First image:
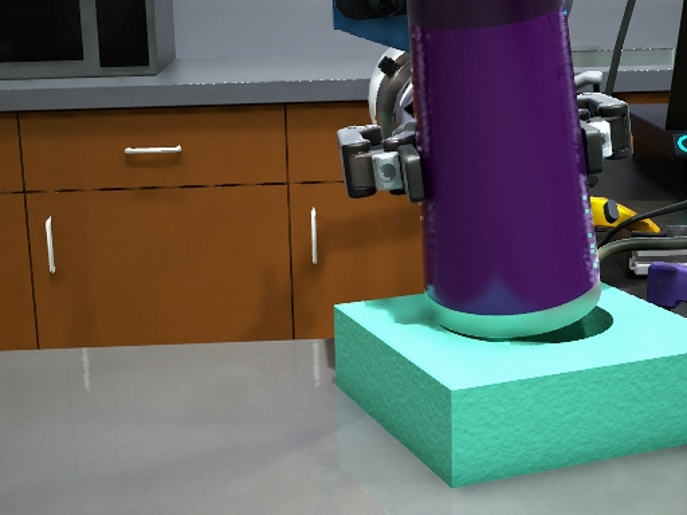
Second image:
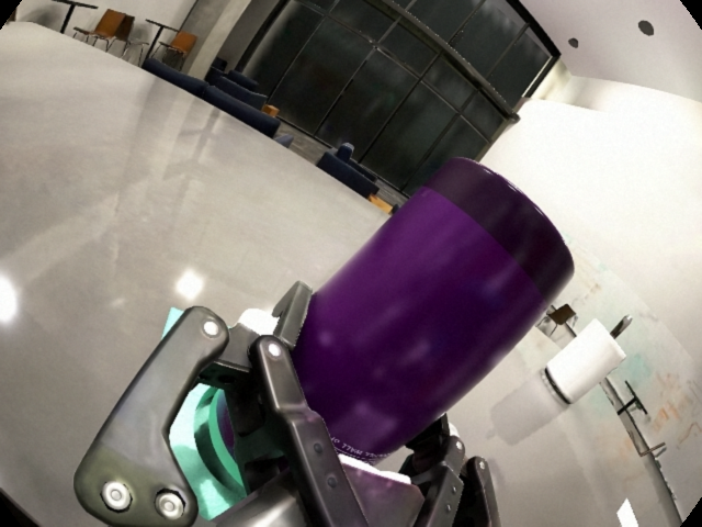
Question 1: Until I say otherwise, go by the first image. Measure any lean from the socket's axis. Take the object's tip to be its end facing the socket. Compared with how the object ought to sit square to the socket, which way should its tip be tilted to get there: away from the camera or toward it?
Toward it
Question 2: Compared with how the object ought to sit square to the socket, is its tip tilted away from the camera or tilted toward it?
Away from the camera
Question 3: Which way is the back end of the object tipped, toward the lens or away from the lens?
Toward the lens
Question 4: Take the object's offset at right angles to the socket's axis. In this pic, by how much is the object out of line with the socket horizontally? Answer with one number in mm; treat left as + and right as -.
+5.3 mm
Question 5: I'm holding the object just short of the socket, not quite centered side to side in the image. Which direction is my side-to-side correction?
Rightward.
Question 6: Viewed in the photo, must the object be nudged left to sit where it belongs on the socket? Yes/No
No
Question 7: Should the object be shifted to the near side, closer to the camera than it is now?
Yes
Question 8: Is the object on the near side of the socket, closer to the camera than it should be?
No
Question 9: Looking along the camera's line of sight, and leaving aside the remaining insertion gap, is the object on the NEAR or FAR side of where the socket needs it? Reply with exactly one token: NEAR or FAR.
FAR
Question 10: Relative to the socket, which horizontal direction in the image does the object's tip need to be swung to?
Left
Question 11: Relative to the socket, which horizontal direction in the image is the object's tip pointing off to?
Right
